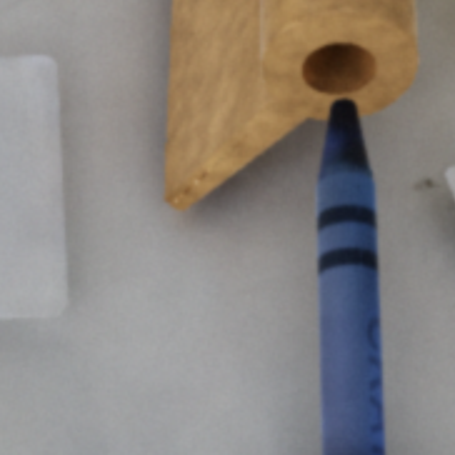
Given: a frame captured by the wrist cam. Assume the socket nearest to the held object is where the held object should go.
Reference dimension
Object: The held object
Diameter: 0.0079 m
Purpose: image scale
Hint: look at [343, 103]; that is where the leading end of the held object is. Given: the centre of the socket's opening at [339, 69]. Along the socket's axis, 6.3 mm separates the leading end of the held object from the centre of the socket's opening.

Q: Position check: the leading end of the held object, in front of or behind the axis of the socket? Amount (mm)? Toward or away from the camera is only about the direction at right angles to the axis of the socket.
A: 0.3 mm in front
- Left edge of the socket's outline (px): [301, 71]
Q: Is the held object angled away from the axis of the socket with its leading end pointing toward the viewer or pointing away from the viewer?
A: Toward
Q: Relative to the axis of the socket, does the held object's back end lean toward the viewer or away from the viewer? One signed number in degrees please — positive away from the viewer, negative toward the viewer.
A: 10
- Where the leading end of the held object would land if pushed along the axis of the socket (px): [342, 67]
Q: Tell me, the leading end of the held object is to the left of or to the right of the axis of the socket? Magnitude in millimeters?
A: 0.4 mm right
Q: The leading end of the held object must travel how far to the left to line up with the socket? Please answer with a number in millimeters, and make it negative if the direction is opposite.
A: 0.4
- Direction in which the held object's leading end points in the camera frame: [0.02, -0.96, 0.29]
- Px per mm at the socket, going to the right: 7.4
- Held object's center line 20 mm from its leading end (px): [347, 238]
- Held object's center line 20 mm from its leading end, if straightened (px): [346, 224]
